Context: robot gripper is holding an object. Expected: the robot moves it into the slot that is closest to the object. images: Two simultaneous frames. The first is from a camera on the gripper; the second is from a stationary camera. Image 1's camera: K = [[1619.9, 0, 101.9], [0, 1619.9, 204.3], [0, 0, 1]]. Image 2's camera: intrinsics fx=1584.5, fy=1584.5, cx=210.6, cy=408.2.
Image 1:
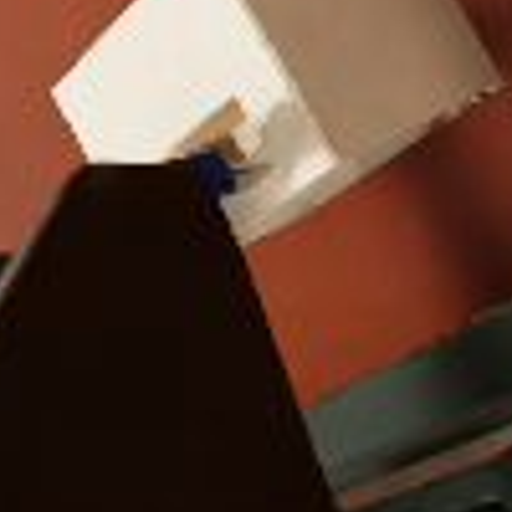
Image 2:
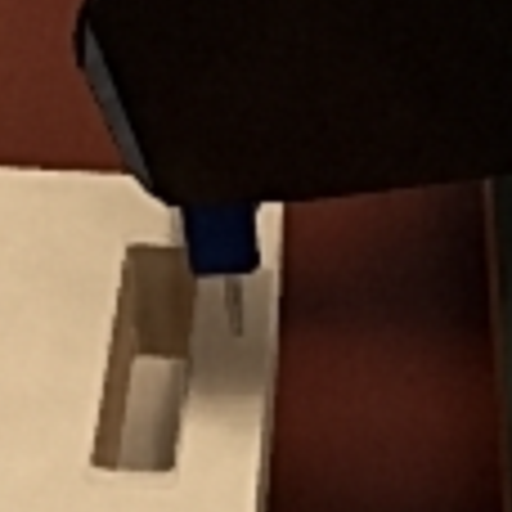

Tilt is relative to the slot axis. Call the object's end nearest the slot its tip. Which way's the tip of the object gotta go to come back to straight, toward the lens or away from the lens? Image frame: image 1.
Toward

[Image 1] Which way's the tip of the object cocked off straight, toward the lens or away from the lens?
Away

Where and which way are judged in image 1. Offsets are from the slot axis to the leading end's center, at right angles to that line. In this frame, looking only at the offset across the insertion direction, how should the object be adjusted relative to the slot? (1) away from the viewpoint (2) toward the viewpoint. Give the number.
1

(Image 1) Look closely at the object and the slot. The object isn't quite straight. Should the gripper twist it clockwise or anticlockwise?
clockwise

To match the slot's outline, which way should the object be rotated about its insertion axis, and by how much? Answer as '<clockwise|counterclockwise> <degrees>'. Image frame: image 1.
clockwise 5

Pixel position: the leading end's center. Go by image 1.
[236, 198]

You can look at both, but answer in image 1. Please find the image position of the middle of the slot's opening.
[199, 158]

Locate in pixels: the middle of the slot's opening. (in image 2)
[148, 351]

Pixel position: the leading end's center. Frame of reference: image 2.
[237, 273]

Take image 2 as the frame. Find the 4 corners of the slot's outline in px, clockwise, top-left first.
[126, 243], [201, 247], [173, 473], [89, 468]

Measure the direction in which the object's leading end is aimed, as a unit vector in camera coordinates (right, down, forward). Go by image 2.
[0.12, 0.71, 0.69]

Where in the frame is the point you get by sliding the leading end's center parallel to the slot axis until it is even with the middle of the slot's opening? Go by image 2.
[237, 297]

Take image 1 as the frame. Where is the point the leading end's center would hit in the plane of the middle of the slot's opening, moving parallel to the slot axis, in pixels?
[255, 189]

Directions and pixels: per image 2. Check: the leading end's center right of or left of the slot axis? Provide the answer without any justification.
Right

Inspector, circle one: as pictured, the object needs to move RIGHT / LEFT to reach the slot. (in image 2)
Left
